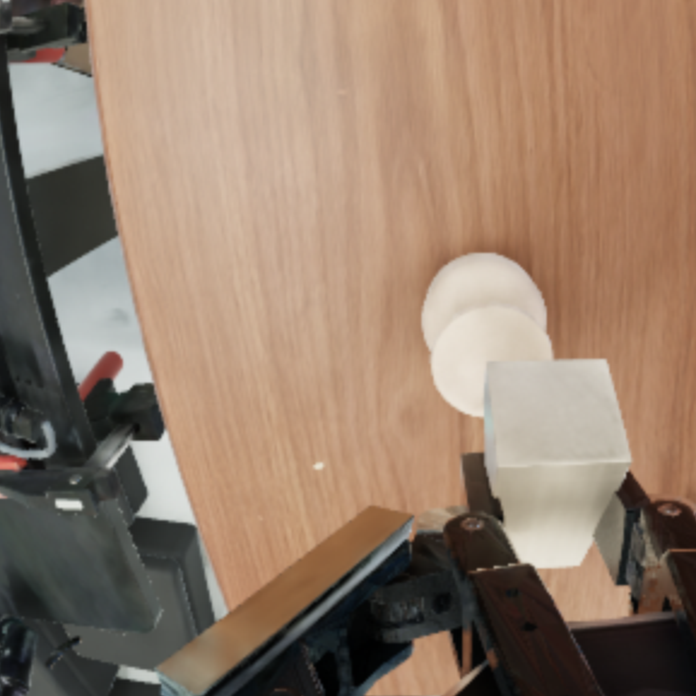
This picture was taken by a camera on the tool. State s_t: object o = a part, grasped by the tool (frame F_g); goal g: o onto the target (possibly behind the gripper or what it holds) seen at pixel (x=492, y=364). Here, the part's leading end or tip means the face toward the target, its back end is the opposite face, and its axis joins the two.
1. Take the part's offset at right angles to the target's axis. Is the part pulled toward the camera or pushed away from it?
pushed

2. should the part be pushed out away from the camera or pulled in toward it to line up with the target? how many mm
pulled in toward the camera, 3.0 mm

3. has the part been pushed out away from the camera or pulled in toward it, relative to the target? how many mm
pushed out away from the camera, 3.0 mm

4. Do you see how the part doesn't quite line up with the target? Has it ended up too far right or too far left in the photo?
It's ended up too far right.

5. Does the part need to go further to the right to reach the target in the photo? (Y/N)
N

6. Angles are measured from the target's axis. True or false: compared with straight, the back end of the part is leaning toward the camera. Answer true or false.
false

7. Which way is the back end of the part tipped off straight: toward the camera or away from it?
The back end is tipped away from the camera.
